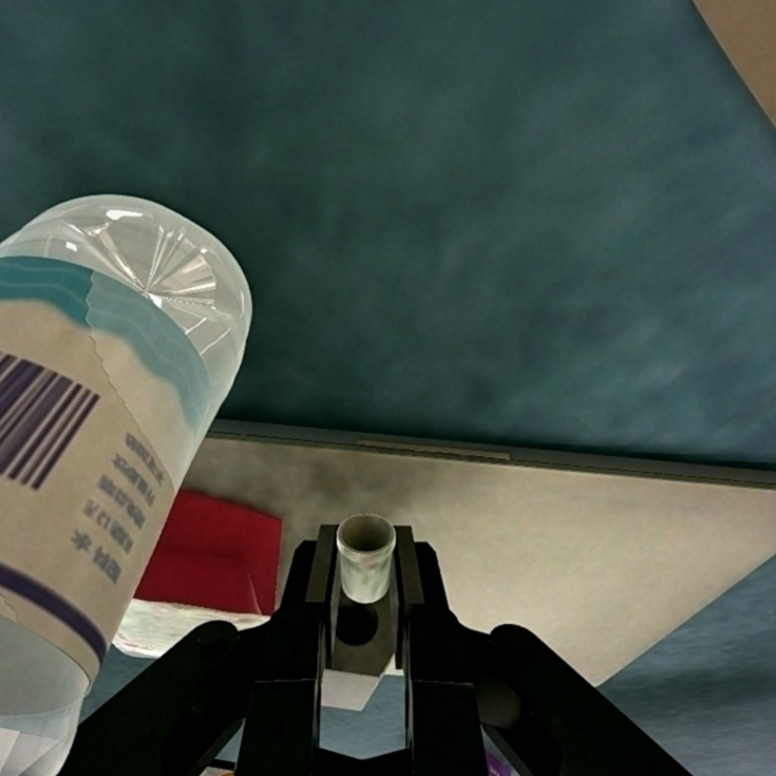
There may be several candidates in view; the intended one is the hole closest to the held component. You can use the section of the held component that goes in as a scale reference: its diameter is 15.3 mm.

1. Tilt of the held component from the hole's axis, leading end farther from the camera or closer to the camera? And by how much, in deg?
12° closer
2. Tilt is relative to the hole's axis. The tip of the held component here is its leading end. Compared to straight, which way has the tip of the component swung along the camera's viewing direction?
Toward the camera
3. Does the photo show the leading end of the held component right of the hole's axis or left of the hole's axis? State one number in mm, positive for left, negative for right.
0.4
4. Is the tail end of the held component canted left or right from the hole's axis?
left
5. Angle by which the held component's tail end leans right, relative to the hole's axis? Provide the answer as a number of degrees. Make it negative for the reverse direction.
-13
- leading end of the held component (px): (365, 586)
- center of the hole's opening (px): (354, 620)
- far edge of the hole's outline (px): (362, 597)
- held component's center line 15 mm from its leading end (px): (365, 550)
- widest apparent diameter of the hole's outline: 50 px
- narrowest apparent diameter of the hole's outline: 47 px
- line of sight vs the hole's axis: 24°
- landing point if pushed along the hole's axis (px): (353, 619)
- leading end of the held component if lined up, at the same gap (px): (366, 586)
